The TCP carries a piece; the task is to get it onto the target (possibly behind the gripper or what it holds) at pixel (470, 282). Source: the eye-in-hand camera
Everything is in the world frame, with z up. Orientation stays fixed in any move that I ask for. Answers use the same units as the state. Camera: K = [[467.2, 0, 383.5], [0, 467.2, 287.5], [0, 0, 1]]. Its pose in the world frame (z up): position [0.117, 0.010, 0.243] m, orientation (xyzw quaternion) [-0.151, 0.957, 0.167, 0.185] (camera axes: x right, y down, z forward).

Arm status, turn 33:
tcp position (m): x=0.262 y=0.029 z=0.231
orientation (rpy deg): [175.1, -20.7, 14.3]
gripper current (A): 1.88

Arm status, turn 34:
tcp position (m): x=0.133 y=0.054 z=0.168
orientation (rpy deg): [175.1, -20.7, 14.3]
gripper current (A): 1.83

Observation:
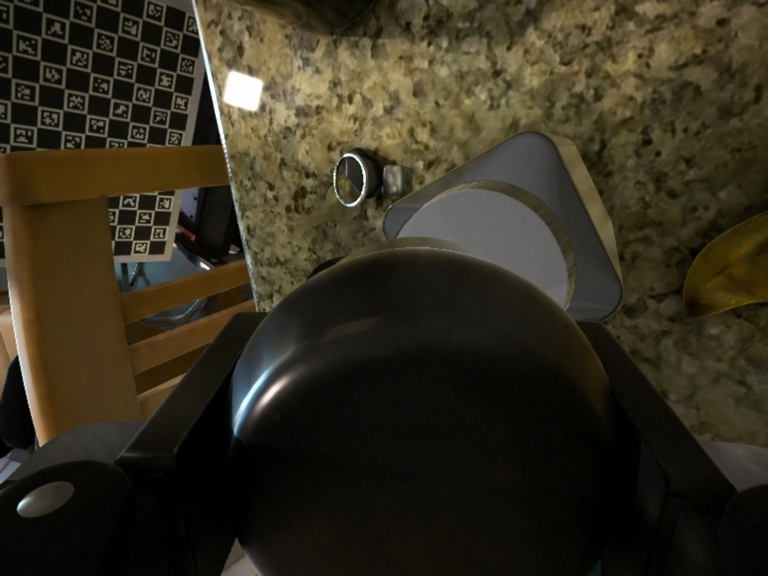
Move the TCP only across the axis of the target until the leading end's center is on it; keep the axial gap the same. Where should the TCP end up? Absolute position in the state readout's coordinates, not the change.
x=0.130 y=0.044 z=0.168
